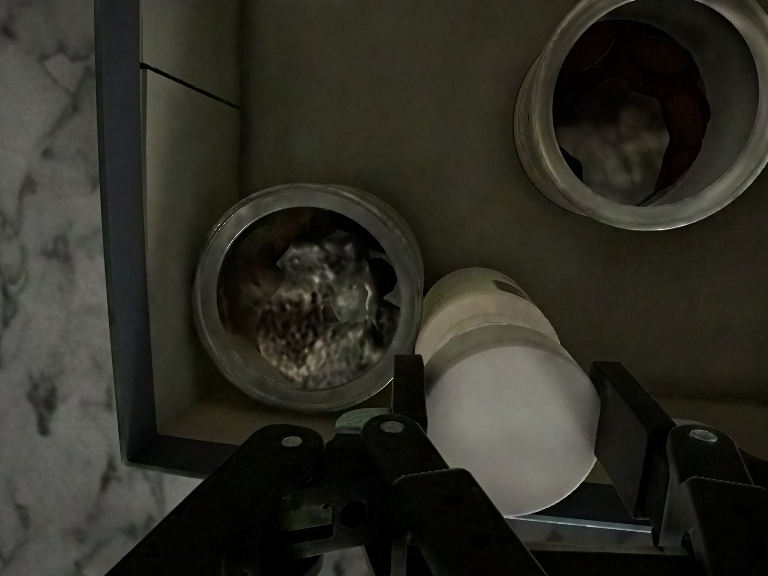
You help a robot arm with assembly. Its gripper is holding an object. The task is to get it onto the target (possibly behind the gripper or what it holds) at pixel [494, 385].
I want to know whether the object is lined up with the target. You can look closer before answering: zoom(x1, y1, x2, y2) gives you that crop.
zoom(350, 200, 670, 520)
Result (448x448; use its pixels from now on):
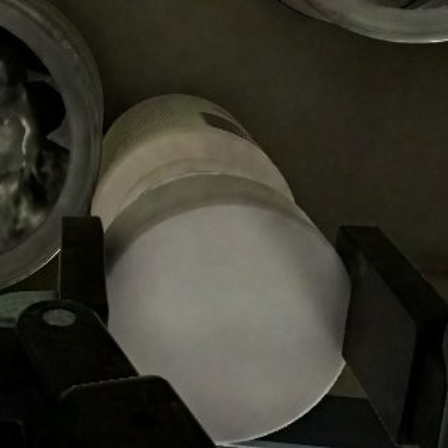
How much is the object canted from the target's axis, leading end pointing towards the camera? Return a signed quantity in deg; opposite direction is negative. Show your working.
Leading end at [208, 290]
10 mm back along its center line: [217, 313]
If it were straight, that would be at [214, 309]
The difference has a component of 4.2 px away from the camera
At about 5.29 px/mm, that's 4.2 / 5.29 = 0.8 mm
Its back end leans asin(0.8 / 10) = 5° that way, so its leading end points towards the camera
=> +5
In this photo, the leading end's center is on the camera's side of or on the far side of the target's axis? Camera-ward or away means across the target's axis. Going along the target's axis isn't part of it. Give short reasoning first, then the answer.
Leading end at [208, 290], target at [202, 259]
Gap along the axis ≈ 29.4 mm
Pushed straight on, it lands at [194, 245]
Its miss has a component of 15.3 px towards the camera
Scale that way ≈ 4.3 px/mm
Offset = 15.3 / 4.3 = 3.6 mm
=> camera's side
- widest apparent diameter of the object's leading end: 246 px
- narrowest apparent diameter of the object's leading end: 225 px
